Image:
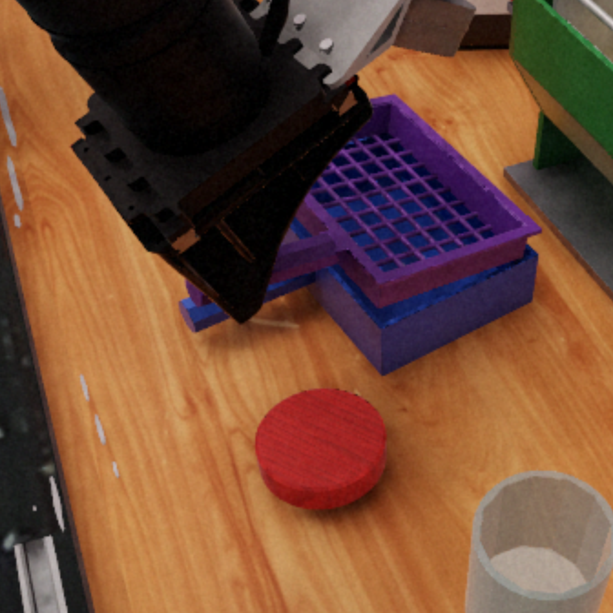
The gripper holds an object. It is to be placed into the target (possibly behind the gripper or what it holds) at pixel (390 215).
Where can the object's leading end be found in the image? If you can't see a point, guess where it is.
(384,209)
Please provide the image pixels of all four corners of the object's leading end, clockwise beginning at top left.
(245,162), (389,130), (522,257), (378,309)
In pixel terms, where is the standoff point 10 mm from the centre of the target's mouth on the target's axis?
(390,201)
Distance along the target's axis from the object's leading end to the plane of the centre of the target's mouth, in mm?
9 mm
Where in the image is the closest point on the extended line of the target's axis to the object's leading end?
(390,203)
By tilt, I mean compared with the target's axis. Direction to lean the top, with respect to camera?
Toward the camera.
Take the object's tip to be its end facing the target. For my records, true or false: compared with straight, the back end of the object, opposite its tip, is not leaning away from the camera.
False
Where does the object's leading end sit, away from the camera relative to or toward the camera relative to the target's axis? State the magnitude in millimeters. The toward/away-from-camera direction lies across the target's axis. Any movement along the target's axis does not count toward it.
Toward, 6 mm
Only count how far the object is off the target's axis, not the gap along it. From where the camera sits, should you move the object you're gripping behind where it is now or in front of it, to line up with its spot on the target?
Behind
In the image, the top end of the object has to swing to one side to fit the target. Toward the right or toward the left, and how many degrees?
Toward the left, 7°
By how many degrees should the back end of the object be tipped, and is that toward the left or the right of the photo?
7°, toward the left.
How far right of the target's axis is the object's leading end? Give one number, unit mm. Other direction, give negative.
-3
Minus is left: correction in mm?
3 mm
